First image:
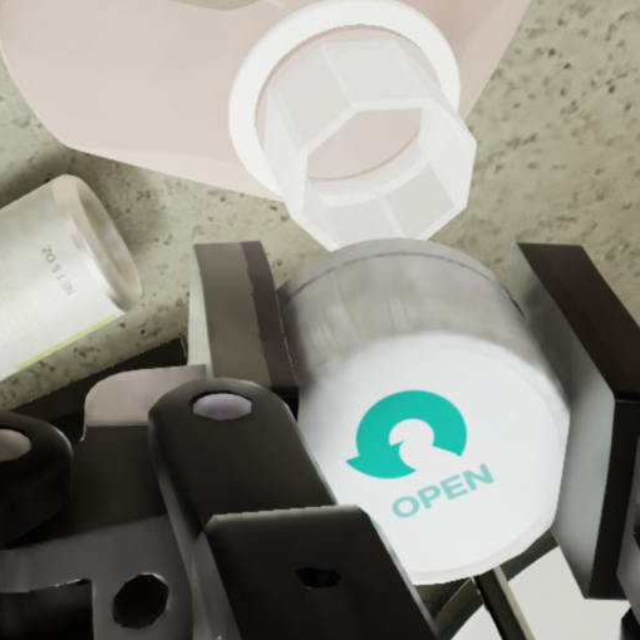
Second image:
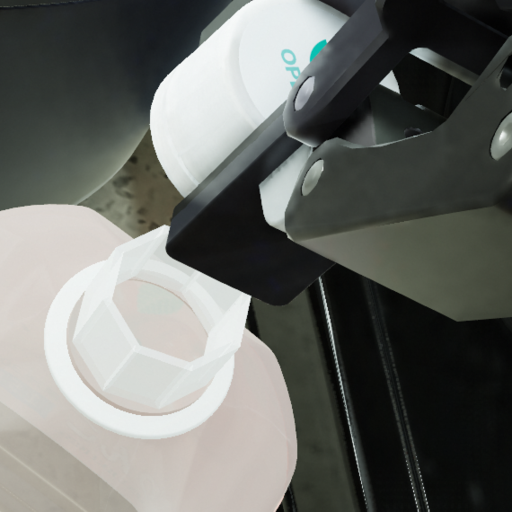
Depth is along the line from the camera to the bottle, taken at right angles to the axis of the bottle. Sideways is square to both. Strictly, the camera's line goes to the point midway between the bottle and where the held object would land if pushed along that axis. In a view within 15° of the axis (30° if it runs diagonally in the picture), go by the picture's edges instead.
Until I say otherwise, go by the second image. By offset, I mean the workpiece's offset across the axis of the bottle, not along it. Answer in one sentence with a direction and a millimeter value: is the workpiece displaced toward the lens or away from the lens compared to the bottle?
It is displaced 7 mm away from the lens.
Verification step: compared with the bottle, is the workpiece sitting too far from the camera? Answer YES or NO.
YES
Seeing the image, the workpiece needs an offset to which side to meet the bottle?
The right
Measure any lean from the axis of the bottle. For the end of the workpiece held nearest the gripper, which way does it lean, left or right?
right
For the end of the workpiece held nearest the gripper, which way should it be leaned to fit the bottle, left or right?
left
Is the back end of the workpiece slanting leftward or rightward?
It slants rightward.
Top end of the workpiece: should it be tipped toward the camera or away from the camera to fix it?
toward
